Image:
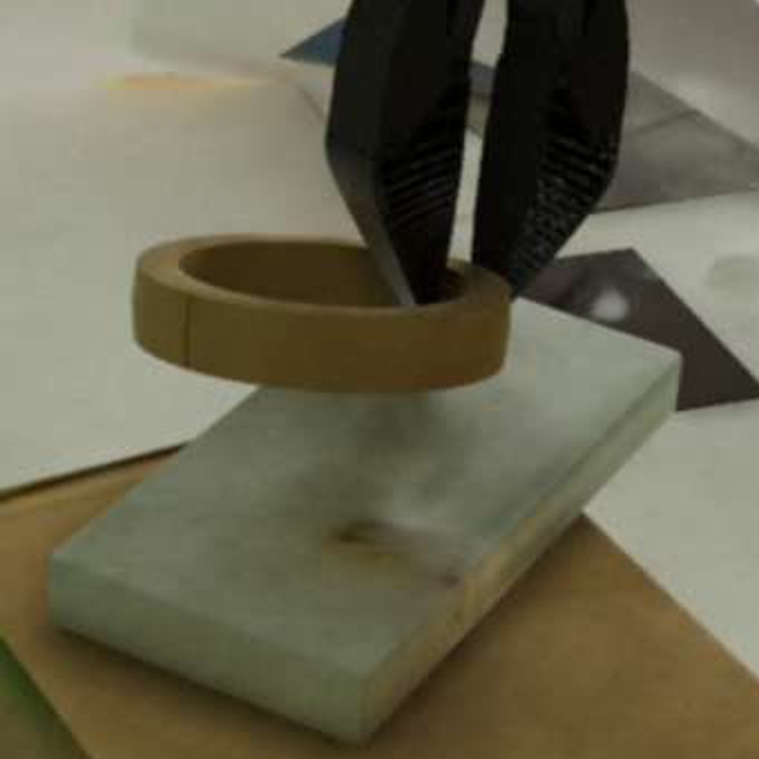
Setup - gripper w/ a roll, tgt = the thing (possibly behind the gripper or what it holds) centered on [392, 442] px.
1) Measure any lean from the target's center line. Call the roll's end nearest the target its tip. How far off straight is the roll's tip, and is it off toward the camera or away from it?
18°, toward the camera

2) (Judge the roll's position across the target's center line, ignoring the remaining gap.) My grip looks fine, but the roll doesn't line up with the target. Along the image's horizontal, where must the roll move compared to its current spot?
To the right of it.

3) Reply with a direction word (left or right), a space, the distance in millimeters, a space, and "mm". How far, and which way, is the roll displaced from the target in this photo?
left 20.1 mm

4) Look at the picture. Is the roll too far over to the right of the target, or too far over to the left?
left

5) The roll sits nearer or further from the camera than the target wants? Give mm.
Further, 8.5 mm.

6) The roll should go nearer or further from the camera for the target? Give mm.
Nearer, 8.5 mm.

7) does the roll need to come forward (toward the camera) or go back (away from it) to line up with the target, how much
forward, 8.5 mm
